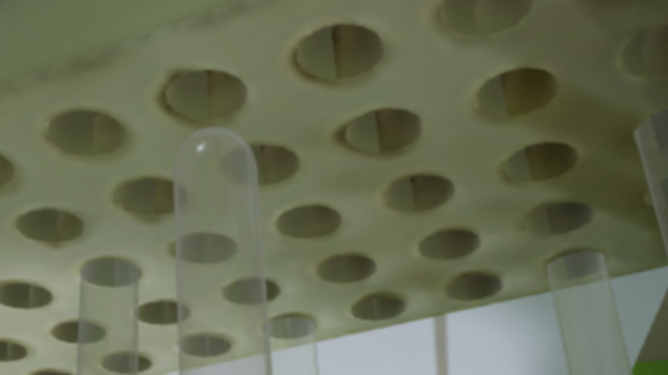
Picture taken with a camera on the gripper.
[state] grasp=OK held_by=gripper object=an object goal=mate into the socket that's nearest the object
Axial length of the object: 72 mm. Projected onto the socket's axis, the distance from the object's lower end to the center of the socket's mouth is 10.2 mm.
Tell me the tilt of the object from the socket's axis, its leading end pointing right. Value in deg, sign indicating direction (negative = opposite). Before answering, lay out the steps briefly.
Leading end at (213, 133)
30 mm back along its center line: (223, 335)
If it were straight, that would be at (218, 333)
The difference has a component of 4.9 px right
At about 8.02 px/mm, that's 4.9 / 8.02 = 0.6 mm
Its rear end leans asin(0.6 / 30) = 1° that way, so its leading end points left
Answer: -1

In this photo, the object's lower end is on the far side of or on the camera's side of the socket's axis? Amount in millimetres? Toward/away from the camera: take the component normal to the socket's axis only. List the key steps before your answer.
Leading end at (213, 133), socket at (206, 95)
Gap along the axis ≈ 10.2 mm
Pushed straight in, it lands at (211, 74)
Its miss has a component of 20.5 px towards the camera
Scale that way ≈ 4.18 px/mm
Offset = 20.5 / 4.18 = 4.9 mm
Answer: Camera's side, 4.9 mm

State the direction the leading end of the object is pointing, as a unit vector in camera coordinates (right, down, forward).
[-0.06, -0.88, 0.46]

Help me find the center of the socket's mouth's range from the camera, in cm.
15.1 cm

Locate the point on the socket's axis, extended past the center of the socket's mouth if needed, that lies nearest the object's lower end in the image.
(208, 153)
